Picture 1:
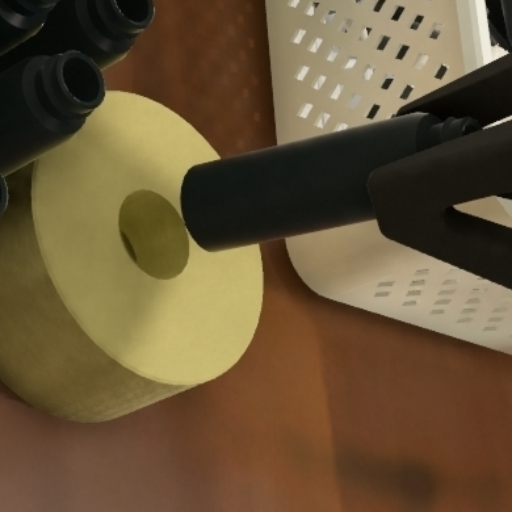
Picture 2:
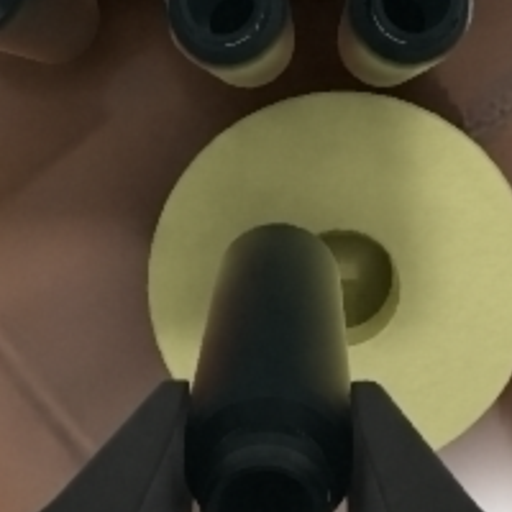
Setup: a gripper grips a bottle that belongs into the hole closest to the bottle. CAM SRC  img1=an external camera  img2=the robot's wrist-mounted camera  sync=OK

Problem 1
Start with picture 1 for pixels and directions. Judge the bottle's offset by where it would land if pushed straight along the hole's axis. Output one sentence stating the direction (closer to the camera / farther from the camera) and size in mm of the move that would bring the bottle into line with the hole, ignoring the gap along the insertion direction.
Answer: Move it 11 mm farther from the camera.

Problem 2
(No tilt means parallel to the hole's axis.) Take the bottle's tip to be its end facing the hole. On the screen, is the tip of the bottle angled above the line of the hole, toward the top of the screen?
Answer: Yes

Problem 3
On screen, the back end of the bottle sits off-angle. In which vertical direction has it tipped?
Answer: Down

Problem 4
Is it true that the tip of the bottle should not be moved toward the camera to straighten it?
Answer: Yes
